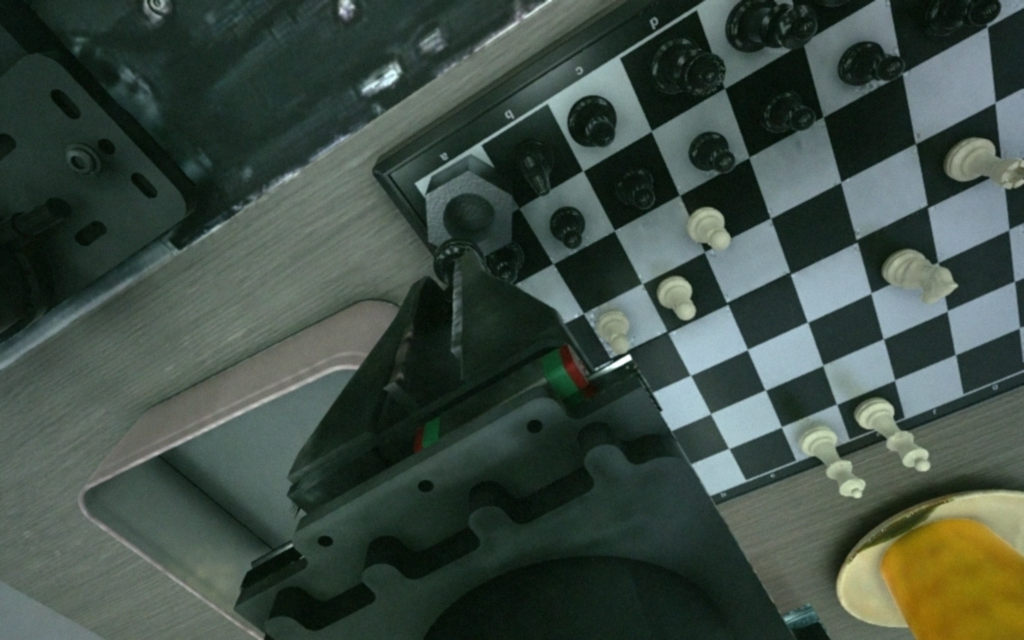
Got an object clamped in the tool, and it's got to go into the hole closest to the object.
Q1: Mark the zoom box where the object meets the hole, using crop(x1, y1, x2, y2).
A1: crop(400, 160, 530, 290)
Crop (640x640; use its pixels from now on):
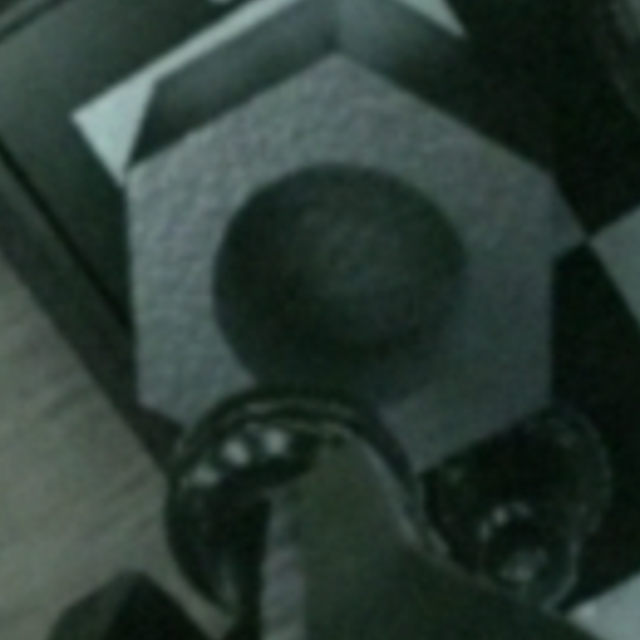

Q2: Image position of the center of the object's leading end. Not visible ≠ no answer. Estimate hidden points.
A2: (293, 485)

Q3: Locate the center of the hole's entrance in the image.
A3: (342, 291)

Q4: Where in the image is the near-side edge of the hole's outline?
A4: (357, 163)

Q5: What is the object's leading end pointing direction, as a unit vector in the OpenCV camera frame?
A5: [-0.08, -0.63, 0.77]

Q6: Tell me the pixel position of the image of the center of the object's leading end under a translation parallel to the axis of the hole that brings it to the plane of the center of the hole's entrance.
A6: (316, 309)

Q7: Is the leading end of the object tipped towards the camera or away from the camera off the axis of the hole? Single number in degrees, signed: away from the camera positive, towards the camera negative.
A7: -8

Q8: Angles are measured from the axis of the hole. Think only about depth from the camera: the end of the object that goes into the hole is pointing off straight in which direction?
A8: Toward the camera

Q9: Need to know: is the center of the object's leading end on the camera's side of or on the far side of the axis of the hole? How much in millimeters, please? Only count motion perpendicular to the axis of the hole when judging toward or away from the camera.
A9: far side, 2 mm

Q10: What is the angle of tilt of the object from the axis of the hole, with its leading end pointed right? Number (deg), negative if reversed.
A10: -4

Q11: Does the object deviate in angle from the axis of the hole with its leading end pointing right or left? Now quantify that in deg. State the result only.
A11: left, 4 degrees
